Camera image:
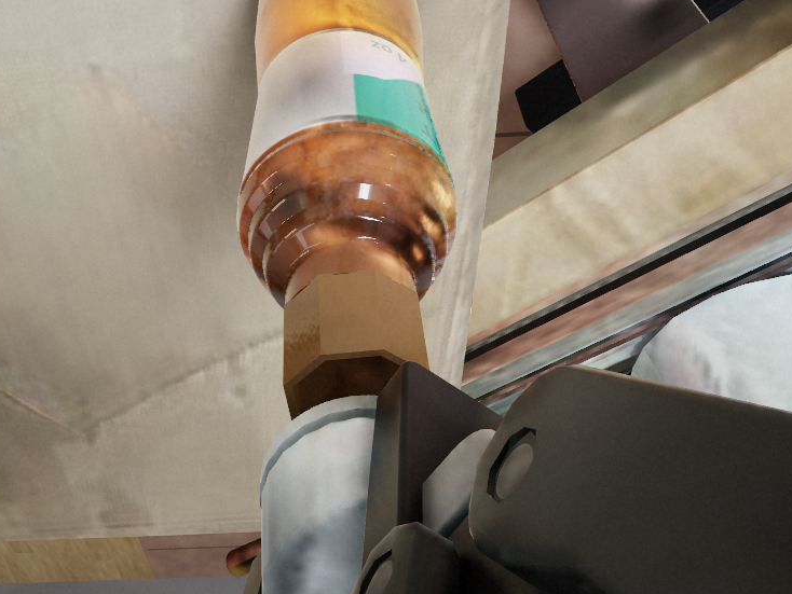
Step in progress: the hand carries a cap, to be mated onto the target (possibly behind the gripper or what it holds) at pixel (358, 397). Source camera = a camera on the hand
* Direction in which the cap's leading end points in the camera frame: [0.00, -0.36, 0.93]
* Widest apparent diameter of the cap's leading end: 206 px
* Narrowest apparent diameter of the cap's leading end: 166 px
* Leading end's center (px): (363, 481)
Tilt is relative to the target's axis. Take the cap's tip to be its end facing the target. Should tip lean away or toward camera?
toward
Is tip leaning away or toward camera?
away
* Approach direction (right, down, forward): [0.00, -0.66, 0.75]
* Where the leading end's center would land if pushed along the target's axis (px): (357, 397)
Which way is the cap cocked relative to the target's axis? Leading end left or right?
Left
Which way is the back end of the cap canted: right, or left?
It's canted right.
